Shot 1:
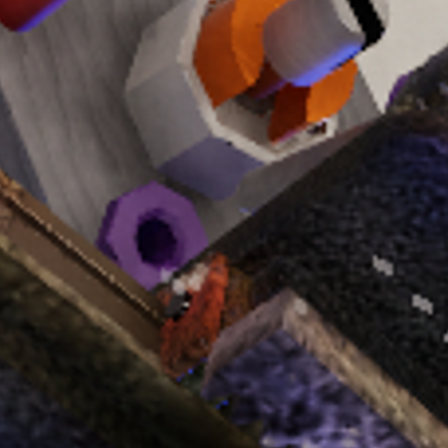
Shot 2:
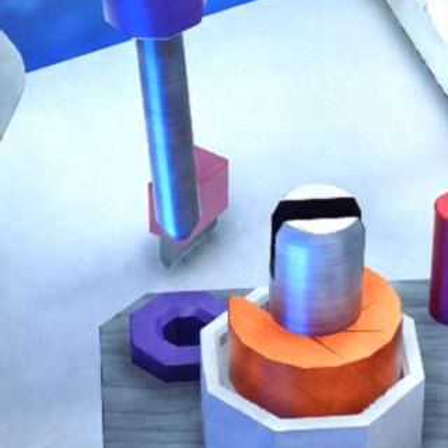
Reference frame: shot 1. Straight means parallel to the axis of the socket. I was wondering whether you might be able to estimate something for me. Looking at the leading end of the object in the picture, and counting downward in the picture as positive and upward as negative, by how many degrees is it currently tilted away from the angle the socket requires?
-4°

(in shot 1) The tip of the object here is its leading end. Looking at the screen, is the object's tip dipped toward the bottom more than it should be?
No

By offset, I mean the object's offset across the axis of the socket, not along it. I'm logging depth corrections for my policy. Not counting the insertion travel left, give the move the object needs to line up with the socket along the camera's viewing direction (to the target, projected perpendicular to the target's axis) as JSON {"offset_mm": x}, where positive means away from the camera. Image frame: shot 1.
{"offset_mm": -2.3}
